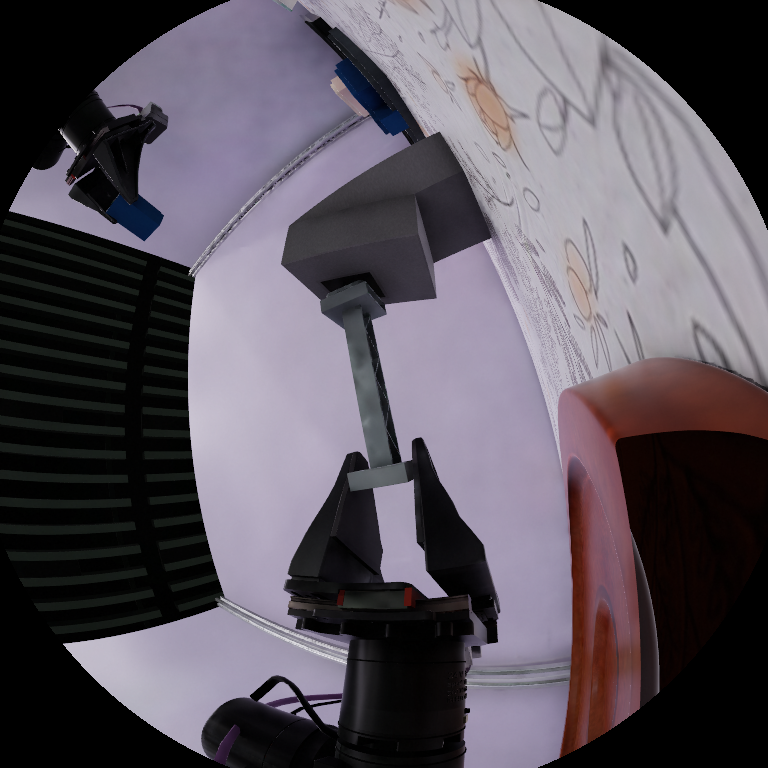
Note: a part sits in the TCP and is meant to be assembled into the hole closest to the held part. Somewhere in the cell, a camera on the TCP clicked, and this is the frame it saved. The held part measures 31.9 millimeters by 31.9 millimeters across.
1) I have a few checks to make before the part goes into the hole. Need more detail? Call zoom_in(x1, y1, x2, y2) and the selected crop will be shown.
zoom_in(220, 190, 520, 490)
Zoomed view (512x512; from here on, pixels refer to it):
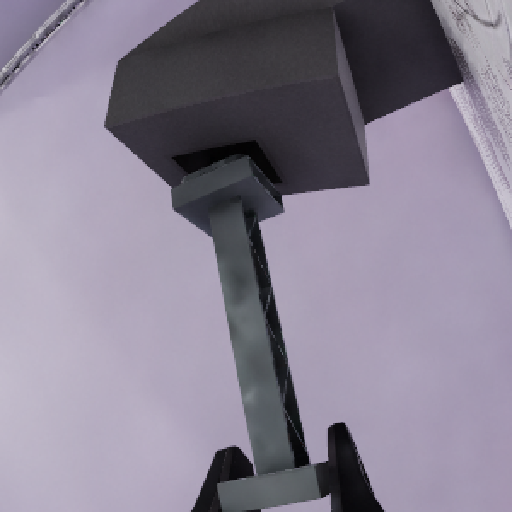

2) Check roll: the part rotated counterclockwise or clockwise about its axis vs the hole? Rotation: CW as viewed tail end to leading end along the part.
Counterclockwise

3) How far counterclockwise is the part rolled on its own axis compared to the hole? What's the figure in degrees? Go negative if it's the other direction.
+4.3

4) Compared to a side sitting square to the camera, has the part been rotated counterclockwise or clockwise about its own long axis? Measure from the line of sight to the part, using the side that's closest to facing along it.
Counterclockwise

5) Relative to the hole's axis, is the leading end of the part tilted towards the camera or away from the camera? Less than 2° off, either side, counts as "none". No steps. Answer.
Away

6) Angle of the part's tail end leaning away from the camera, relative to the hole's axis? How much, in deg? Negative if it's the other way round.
-6.2

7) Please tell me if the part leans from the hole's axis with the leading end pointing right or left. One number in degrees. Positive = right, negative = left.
-10.7

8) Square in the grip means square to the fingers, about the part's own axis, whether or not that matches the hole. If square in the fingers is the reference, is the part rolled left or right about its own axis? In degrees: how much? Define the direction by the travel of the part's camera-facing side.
Left, 2.4°
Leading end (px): (225, 180)
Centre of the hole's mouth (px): (229, 169)
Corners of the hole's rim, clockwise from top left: (171, 157), (255, 140), (282, 182), (207, 194)
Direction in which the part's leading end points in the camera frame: [-0.20, -0.94, 0.27]
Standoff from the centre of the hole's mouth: 5 mm
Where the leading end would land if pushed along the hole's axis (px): (226, 169)
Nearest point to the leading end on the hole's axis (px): (228, 181)
